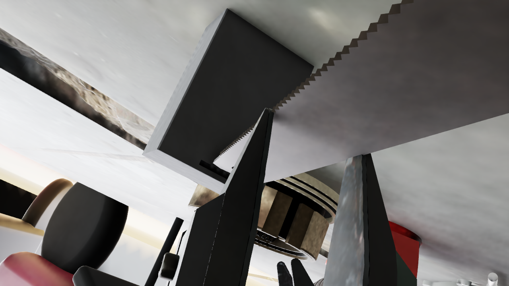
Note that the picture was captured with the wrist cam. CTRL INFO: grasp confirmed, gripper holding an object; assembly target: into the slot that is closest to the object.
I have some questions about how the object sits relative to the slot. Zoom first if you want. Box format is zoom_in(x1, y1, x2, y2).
zoom_in(160, 90, 350, 280)
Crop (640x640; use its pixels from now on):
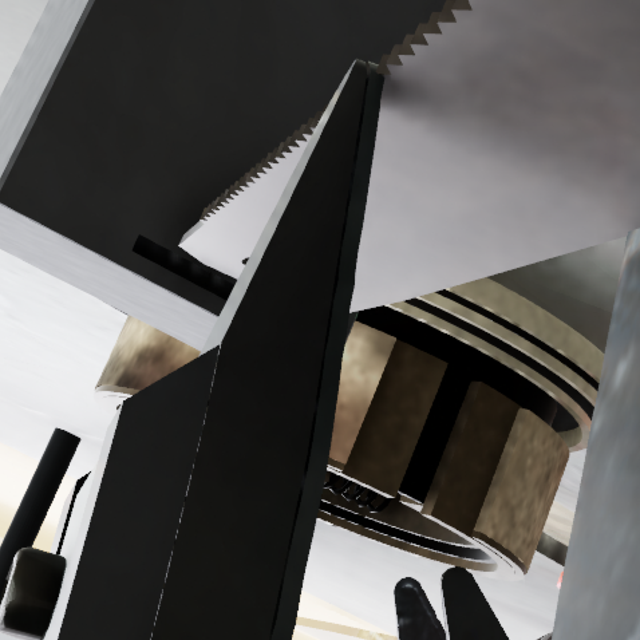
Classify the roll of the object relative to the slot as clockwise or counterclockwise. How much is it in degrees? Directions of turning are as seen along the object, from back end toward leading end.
Counterclockwise, 1°
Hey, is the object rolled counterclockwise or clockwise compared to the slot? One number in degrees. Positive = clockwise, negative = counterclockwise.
-1
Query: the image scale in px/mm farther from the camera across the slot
6.7
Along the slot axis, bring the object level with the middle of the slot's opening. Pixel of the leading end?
(238, 281)
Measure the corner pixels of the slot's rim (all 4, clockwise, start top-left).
(139, 234), (287, 312), (280, 329), (131, 250)
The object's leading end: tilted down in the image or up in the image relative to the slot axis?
Down
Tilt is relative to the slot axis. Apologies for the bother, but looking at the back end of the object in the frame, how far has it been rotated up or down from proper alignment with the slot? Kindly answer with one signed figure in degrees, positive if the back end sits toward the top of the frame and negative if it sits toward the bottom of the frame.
+4°
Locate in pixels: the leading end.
(251, 279)
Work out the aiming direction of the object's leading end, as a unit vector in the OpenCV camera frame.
[-0.23, 0.15, 0.96]
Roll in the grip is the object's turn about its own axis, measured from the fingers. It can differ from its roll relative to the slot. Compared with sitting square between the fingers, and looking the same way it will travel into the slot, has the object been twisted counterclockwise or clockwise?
clockwise
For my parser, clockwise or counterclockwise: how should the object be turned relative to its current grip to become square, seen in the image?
counterclockwise
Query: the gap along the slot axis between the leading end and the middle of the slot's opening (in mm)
4.7 mm
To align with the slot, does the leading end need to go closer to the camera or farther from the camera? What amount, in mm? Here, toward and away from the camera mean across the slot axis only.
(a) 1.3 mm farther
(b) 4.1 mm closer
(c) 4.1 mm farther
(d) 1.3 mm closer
b
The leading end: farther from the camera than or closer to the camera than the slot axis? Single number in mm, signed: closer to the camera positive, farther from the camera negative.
-4.1
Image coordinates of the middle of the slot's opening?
(211, 282)
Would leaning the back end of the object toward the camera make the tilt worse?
Yes
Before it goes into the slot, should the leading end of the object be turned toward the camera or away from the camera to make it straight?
toward
